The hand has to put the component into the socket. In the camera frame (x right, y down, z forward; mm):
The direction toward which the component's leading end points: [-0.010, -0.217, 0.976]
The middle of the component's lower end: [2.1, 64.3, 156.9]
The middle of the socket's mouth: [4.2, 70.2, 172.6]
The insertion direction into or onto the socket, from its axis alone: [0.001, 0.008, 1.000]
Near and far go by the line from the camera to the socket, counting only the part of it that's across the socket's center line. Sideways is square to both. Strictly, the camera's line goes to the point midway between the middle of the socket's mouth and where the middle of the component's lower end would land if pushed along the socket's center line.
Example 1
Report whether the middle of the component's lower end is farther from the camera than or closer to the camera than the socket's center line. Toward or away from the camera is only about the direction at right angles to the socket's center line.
closer
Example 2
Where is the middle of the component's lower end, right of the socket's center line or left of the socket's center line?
left
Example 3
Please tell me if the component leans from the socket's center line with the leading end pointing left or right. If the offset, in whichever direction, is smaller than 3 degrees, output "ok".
ok
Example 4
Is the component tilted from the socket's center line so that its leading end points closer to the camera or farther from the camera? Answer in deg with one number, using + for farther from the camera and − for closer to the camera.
-13.0
